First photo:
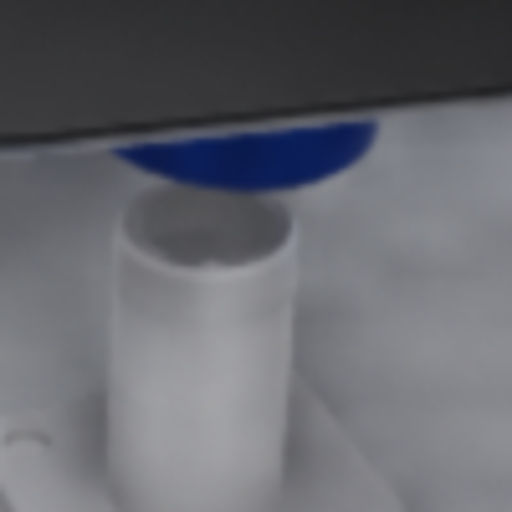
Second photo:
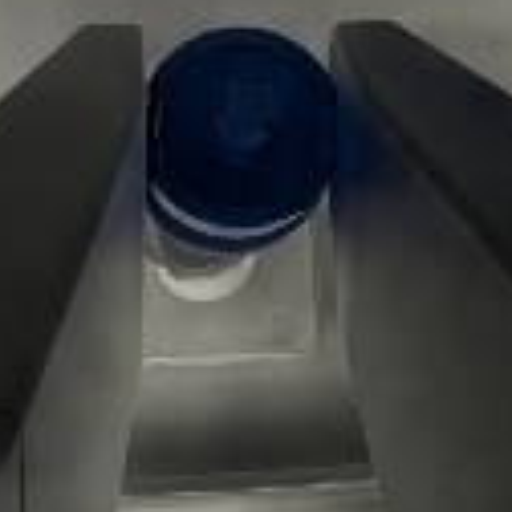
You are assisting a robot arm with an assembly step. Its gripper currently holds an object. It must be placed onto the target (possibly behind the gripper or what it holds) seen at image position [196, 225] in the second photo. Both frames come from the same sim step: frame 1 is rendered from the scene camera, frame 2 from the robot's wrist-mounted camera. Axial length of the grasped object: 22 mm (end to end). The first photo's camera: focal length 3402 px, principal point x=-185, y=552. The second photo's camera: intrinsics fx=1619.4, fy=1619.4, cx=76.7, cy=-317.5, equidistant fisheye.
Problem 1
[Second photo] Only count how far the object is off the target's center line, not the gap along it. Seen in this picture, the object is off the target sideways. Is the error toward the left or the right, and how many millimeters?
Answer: Toward the right, 2 mm
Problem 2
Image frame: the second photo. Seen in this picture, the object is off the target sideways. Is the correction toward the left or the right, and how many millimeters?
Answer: Toward the left, 2 mm
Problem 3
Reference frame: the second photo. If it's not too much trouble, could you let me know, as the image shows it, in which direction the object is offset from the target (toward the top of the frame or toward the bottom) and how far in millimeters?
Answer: Toward the top of the frame, 4 mm
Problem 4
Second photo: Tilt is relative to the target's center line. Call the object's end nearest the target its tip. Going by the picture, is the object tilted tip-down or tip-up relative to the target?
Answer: tip-up
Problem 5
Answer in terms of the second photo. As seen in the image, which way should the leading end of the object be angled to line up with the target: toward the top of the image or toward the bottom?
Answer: bottom
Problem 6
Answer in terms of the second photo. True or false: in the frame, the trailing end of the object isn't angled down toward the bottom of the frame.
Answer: False
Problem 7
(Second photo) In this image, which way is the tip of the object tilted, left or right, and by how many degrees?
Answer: Left, 5 degrees
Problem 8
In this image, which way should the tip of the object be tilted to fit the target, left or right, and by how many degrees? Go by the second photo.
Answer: Right, 5 degrees
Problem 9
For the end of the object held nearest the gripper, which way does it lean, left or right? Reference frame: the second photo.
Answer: right
